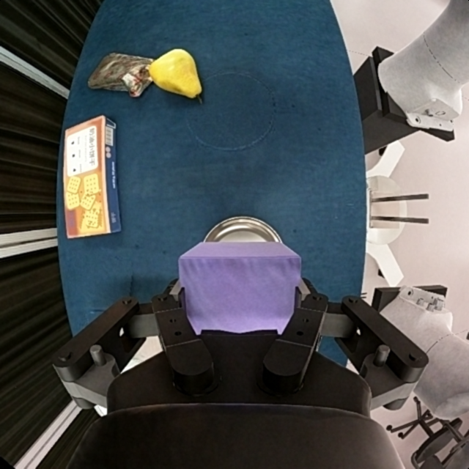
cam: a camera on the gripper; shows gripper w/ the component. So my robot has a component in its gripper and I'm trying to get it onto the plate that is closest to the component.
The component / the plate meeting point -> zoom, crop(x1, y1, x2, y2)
crop(160, 150, 360, 350)
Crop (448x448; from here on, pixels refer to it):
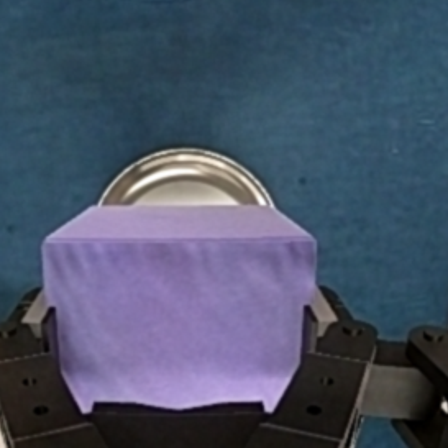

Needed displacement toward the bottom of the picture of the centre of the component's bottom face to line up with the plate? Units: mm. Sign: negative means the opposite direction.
14.3

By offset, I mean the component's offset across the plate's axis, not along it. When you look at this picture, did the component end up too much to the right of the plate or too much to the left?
left

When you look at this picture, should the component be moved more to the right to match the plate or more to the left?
right
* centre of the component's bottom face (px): (181, 296)
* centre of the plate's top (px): (185, 250)
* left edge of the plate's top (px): (107, 249)
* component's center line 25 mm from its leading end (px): (181, 317)
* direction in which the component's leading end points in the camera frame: [0.02, -0.09, 1.00]

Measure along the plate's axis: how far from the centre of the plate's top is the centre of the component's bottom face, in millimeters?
Unclear from nearly end-on: roughly 133 to 170 mm. A look from the side would settle it.
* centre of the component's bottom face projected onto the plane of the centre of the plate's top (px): (182, 229)
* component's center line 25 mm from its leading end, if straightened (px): (180, 317)
